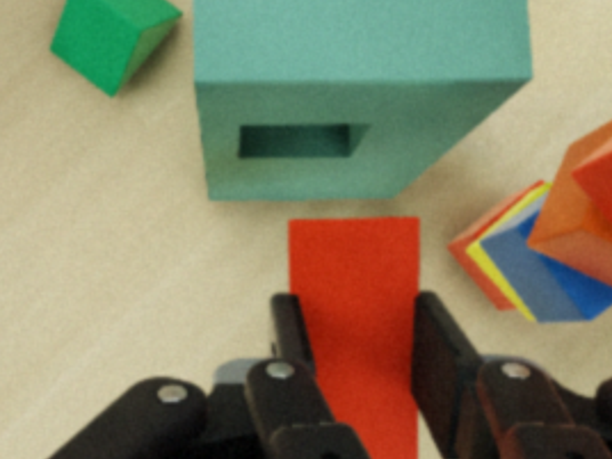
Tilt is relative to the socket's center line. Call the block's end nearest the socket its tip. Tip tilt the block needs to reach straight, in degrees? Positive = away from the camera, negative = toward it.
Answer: -11°

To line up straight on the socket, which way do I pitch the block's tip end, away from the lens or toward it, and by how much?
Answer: Toward the lens, 11°

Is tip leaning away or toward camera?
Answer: away

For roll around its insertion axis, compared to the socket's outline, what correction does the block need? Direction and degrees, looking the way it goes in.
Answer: Clockwise 5°

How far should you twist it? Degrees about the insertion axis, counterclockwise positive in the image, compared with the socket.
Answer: -5

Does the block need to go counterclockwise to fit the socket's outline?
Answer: No

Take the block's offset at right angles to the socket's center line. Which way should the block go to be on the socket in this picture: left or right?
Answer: left

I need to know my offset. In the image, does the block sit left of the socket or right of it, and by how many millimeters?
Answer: Right of it, 11.1 mm

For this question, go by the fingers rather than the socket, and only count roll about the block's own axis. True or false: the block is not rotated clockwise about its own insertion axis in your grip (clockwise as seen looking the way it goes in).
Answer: True

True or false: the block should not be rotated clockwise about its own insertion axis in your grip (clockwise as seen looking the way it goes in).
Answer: False

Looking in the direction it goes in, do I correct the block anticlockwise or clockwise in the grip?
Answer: clockwise
